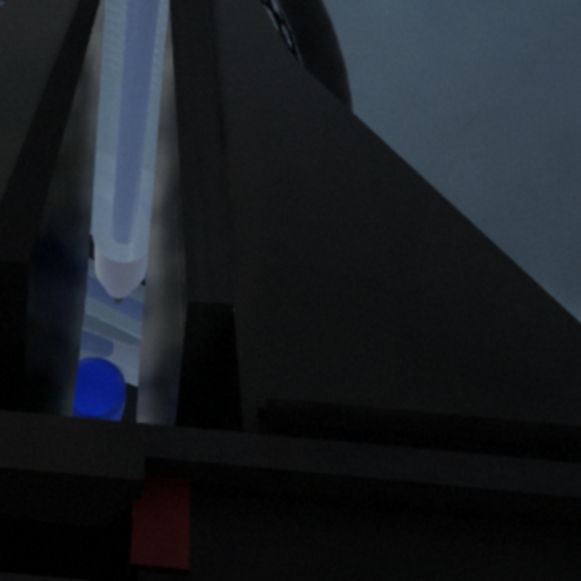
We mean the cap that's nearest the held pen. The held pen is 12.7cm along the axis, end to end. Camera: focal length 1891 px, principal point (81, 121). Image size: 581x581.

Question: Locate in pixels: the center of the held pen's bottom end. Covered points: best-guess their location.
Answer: (117, 302)
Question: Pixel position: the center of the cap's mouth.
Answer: (93, 389)
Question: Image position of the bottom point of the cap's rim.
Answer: (93, 416)
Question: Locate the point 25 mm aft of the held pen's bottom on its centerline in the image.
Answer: (123, 232)
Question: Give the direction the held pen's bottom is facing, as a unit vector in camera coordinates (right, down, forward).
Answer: [-0.01, 0.42, 0.91]
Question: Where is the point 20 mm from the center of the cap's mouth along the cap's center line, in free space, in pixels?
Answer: (98, 358)
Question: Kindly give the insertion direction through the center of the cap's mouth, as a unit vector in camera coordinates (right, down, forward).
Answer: [-0.03, 0.33, 0.94]
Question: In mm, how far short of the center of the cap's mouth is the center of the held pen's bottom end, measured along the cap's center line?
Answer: Can't tell exactly when looking along the axis: about 17 to 45 mm. A side view would settle it.
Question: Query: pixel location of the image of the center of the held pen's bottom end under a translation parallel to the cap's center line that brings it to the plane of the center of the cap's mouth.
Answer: (110, 339)
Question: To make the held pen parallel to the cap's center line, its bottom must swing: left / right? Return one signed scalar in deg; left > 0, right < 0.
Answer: 1
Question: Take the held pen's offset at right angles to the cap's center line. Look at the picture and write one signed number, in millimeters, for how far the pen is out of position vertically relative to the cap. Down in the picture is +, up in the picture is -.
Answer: -7.2 mm
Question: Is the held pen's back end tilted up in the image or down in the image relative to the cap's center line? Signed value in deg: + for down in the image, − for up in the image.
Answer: -5
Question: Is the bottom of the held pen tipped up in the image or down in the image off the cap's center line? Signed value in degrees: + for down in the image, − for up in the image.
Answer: 5
